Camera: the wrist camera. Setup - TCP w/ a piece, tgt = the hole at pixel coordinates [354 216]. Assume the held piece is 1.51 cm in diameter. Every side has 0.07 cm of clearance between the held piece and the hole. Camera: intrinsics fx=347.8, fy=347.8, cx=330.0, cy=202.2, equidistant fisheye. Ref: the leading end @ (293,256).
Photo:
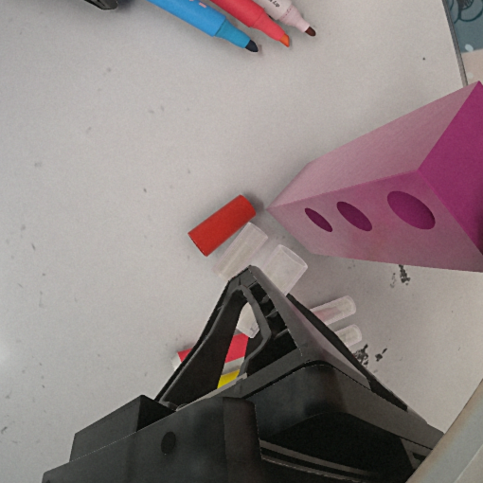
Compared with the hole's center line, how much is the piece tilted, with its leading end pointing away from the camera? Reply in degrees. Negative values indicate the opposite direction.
+0.9

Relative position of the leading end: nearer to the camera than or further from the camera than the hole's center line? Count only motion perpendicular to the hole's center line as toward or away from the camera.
further

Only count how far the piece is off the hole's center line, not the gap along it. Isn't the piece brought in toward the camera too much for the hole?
No

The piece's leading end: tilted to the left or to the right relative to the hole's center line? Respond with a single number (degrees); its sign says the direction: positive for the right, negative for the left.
-1.7

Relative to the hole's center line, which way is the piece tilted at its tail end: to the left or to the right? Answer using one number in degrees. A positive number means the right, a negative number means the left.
+1.7

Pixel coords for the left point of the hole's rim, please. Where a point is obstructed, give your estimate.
(337,202)

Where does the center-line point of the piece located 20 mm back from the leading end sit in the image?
(262,294)

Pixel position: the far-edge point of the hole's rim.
(348,222)

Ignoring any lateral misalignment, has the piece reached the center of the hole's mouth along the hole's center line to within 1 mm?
no

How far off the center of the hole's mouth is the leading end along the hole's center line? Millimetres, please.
23.3 mm

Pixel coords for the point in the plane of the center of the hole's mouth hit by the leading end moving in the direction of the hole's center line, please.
(327,214)
